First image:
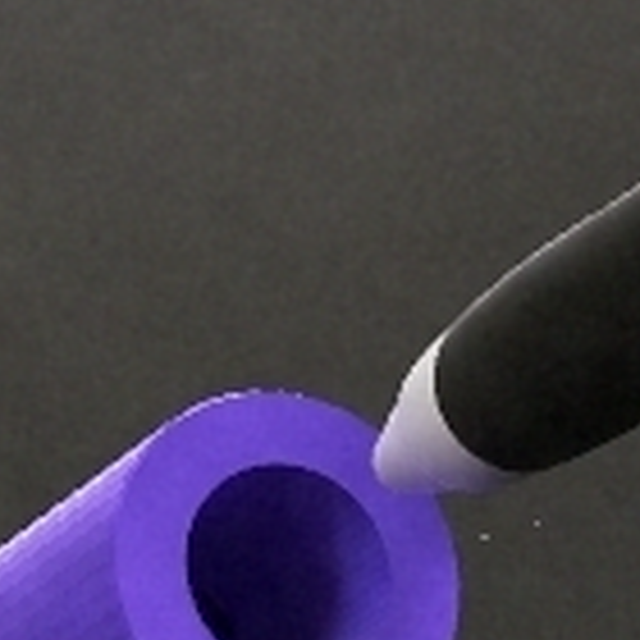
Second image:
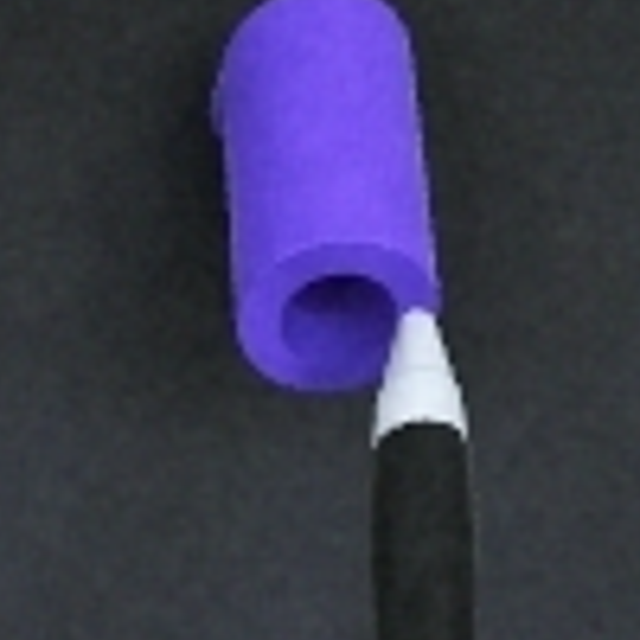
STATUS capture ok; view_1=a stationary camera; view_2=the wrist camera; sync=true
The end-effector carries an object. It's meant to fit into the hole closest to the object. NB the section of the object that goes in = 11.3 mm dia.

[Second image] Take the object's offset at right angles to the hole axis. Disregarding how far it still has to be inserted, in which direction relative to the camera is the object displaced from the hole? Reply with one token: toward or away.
toward
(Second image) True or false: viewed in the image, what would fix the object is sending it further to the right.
False
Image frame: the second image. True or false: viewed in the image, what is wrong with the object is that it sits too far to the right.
True
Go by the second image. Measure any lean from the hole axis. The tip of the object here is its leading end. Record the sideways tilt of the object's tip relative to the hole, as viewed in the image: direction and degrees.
Right, 3°
